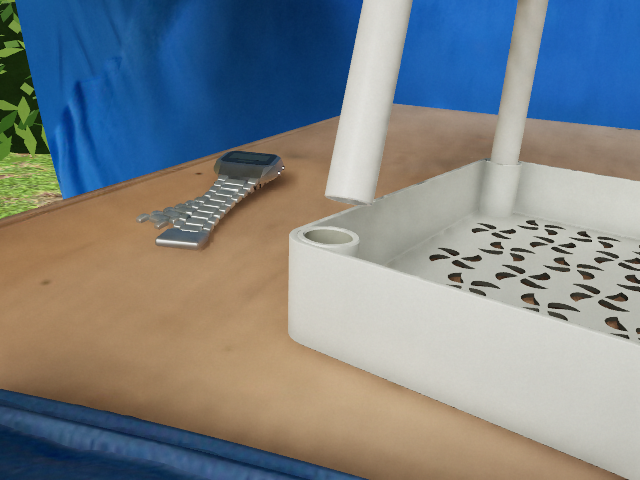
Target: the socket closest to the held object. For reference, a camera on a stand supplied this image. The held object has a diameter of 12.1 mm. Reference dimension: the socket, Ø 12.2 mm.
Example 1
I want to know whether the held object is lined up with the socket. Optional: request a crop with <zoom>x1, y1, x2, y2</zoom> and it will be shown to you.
<zoom>300, 80, 580, 360</zoom>
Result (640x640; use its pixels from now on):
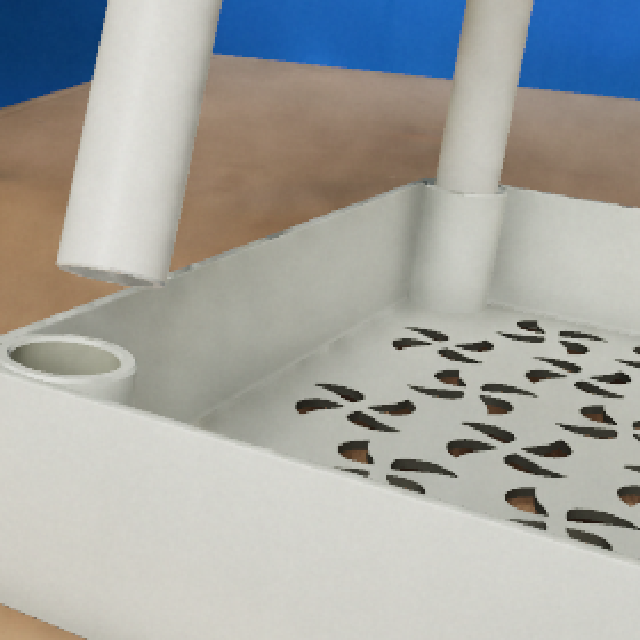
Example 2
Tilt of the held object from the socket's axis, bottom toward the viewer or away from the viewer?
Toward
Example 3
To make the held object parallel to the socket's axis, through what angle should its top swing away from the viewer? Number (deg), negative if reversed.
-21
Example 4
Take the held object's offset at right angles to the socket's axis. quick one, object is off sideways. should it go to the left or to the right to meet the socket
to the left
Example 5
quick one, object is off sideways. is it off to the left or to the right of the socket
to the right
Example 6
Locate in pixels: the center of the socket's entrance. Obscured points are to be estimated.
[65, 355]
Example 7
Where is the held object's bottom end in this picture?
[110, 277]
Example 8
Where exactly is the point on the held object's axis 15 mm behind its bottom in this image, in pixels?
[137, 142]
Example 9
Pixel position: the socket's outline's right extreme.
[121, 360]
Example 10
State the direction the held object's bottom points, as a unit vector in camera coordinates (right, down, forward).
[-0.19, 0.98, -0.04]
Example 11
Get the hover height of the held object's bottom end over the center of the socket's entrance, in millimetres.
9.7 mm
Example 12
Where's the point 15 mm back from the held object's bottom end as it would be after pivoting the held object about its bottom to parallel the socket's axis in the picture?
[123, 138]
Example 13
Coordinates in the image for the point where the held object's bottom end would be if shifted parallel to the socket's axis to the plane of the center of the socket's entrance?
[103, 361]
